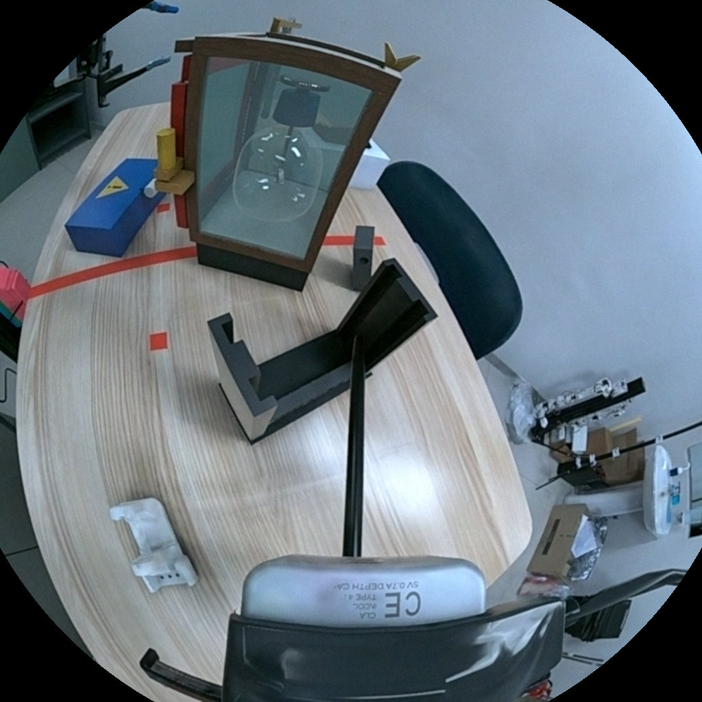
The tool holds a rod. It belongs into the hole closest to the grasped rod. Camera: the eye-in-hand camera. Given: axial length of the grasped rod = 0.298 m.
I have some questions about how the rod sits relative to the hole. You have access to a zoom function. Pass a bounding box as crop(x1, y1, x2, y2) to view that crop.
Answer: crop(270, 250, 420, 400)
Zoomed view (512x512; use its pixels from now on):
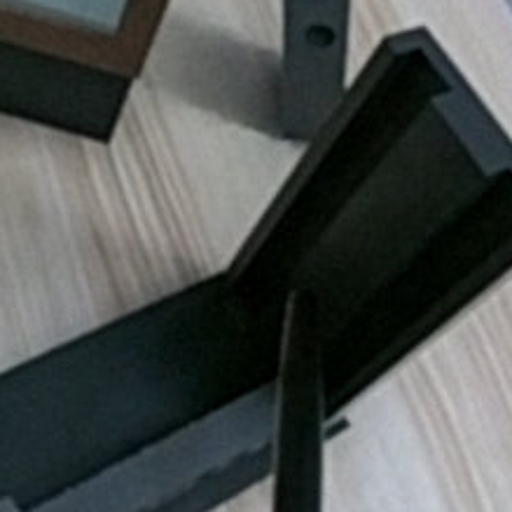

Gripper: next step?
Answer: Tilt the rod's rear end 3° to the left and 14° away from the viewer, pivoting on its leading end. Shift the rod 3.3 mm to the left and 6.1 mm away from the viewer. Then slide it straight in.
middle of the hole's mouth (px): (319, 36)
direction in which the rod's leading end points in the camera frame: [0.04, -0.76, 0.65]
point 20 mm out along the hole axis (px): (314, 80)
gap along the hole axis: 101.7 mm
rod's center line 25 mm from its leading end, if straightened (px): (294, 379)
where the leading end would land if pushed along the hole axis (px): (330, 24)
